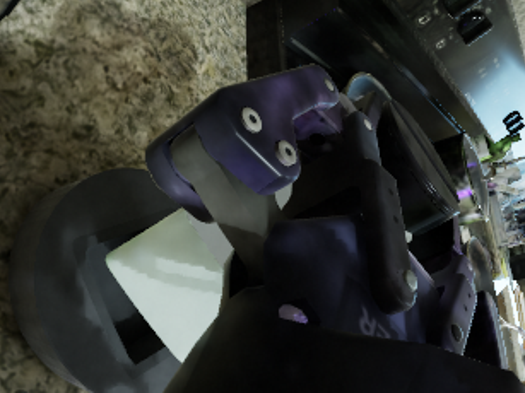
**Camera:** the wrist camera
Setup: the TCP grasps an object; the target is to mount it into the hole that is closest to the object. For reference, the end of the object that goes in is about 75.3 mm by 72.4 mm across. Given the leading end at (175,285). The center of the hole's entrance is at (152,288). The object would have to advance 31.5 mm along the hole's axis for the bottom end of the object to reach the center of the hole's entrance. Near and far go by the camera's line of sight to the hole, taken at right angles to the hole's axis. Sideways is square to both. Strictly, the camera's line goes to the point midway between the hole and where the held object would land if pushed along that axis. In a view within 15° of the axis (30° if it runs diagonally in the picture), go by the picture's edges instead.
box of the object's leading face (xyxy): [101, 213, 237, 366]
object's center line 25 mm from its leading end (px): (201,273)
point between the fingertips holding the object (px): (399,158)
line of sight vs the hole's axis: 35.6 degrees
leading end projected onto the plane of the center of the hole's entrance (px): (146,285)
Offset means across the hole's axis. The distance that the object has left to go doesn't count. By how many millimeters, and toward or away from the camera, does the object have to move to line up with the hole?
4.4 mm away from the camera.
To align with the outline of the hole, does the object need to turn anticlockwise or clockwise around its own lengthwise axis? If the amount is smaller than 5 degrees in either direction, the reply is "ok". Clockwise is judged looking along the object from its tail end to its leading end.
clockwise
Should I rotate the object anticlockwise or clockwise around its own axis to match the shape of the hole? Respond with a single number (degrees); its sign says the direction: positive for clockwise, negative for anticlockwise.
8.2
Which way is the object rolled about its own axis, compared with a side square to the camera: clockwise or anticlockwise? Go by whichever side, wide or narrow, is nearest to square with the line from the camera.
anticlockwise
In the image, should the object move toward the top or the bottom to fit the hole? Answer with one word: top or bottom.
bottom
